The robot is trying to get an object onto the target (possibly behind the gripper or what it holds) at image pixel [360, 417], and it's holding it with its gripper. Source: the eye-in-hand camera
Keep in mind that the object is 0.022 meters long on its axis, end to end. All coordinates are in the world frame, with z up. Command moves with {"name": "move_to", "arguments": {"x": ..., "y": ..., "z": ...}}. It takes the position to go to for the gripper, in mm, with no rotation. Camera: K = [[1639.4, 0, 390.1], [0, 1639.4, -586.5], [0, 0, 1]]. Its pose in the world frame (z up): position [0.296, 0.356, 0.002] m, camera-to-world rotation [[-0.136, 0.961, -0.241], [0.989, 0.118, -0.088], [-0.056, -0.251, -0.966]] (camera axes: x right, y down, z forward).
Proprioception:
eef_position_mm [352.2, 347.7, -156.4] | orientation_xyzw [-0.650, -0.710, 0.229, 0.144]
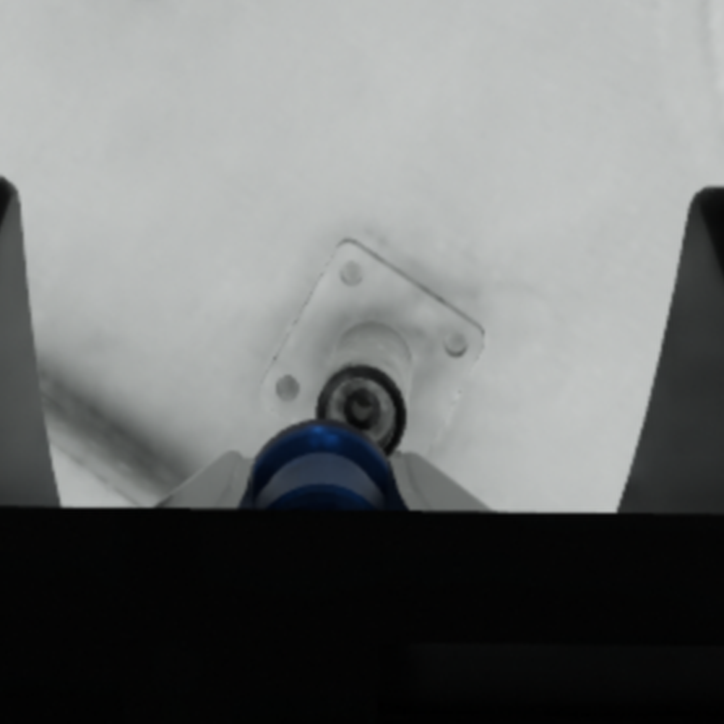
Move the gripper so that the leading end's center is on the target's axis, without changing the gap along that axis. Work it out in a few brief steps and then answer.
Now at [352.2, 347.7, -156.4]
Move by [-6.5, 2.5, 0.0]
x: 352.2 - 6.5 = 345.7
y: 347.7 + 2.5 = 350.2
z: -156.4 + 0.0 = -156.4
=> {"name": "move_to", "arguments": {"x": 345.7, "y": 350.2, "z": -156.4}}

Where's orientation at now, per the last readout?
[-0.650, -0.710, 0.229, 0.144]

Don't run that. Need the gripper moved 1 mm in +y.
{"name": "move_to", "arguments": {"x": 352.2, "y": 348.7, "z": -156.4}}
